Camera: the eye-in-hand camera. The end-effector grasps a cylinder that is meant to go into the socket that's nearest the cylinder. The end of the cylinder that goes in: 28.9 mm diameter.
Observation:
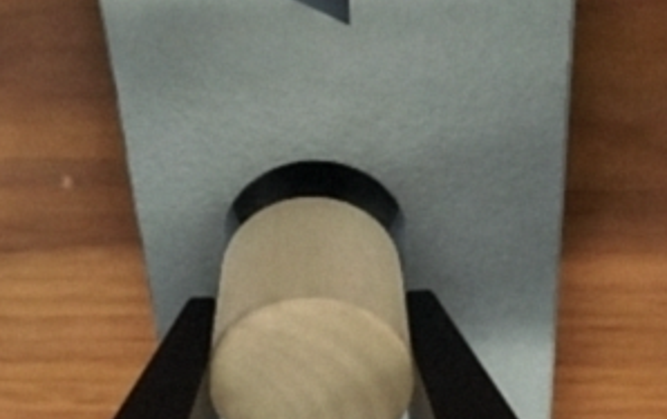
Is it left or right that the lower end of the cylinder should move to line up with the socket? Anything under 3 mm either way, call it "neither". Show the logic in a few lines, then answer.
Leading end at [311, 273], socket at [314, 243]
Gap along the axis ≈ 5.1 mm
Pushed straight in, it lands at [311, 256]
Its miss has a component of 3.1 px left
Scale that way ≈ 6.05 px/mm
Offset = 3.1 / 6.05 = 0.5 mm
So: neither
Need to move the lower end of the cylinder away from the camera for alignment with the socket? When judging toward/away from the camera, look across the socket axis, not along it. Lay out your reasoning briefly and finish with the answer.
Leading end at [311, 273], socket at [314, 243]
Gap along the axis ≈ 5.1 mm
Pushed straight in, it lands at [311, 256]
Its miss has a component of 13.0 px away from the camera
Scale that way ≈ 5.14 px/mm
Offset = 13.0 / 5.14 = 2.5 mm
So: no
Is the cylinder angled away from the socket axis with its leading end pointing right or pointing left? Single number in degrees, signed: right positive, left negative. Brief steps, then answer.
Leading end at [311, 273]
20 mm back along its center line: [311, 346]
If it were straight, that would be at [309, 347]
The difference has a component of 1.8 px right
At about 6.8 px/mm, that's 1.8 / 6.8 = 0.3 mm
Its back end leans asin(0.3 / 20) = 1° that way, so its leading end points left
So: -1
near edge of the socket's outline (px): [316, 160]
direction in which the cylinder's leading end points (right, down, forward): [0.03, -0.53, 0.85]
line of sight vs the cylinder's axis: 32°
